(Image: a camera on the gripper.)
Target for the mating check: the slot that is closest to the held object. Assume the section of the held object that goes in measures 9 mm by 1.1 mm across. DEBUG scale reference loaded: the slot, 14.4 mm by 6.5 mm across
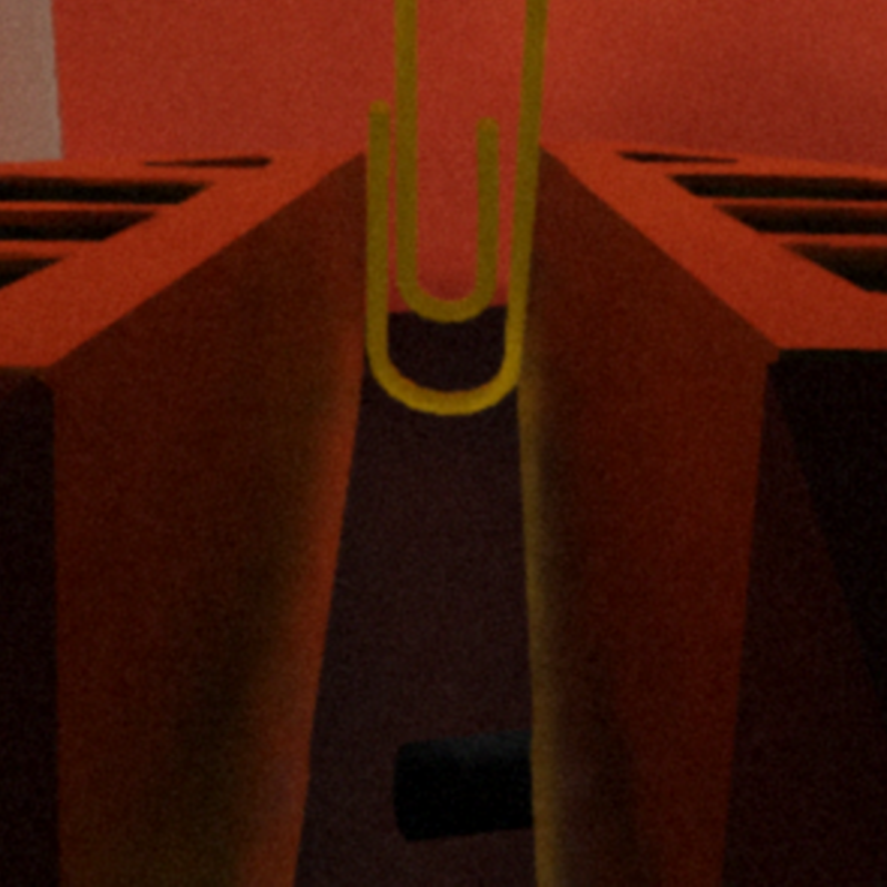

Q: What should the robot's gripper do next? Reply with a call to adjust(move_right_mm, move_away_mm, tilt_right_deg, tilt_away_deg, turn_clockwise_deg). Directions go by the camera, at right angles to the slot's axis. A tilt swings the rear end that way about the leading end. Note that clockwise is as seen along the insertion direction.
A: adjust(4.8, -0.3, 1, -1, -11)
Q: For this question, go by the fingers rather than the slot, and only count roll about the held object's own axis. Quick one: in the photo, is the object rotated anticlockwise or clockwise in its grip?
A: It's rotated clockwise in its grip.
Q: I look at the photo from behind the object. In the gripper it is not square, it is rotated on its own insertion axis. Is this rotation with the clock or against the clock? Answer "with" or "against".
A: with
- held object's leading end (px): (443, 411)
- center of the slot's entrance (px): (500, 780)
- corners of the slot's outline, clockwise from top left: (390, 744), (599, 721), (614, 817), (393, 843)
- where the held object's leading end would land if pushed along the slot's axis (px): (428, 774)
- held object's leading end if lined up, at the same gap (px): (527, 418)
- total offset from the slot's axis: 4.8 mm
